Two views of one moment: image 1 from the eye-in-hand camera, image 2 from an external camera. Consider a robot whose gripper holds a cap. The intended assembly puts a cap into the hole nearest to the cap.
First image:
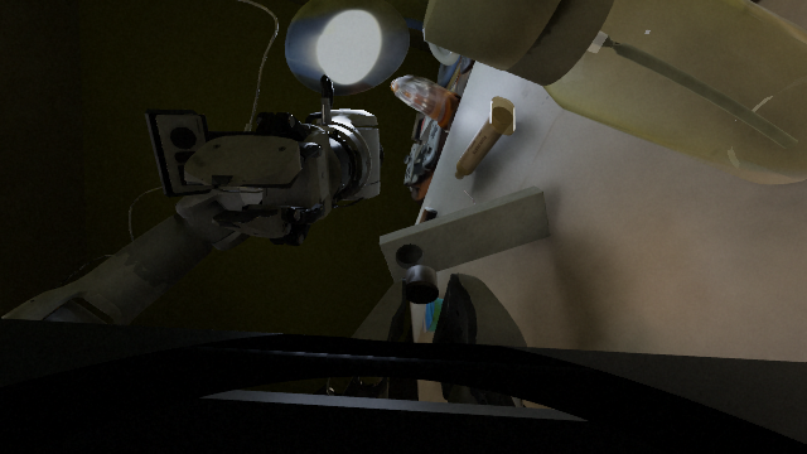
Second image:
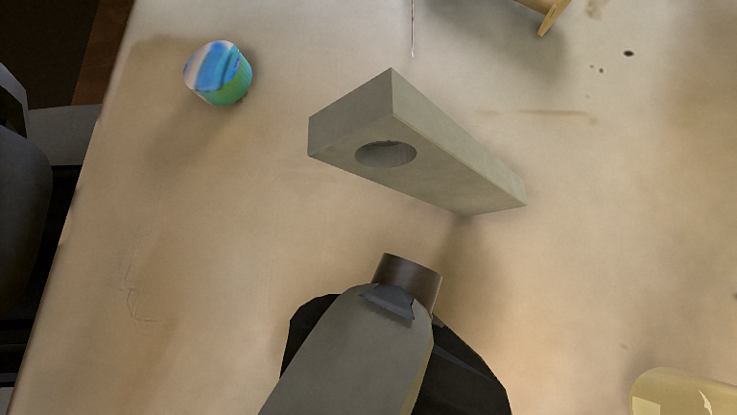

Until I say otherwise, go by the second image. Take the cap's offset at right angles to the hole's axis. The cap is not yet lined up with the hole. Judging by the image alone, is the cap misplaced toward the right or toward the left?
Toward the right

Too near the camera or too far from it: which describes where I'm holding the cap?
Too far from it.

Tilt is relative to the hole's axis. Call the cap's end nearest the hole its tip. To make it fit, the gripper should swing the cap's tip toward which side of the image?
Left

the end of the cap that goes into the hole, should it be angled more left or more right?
left
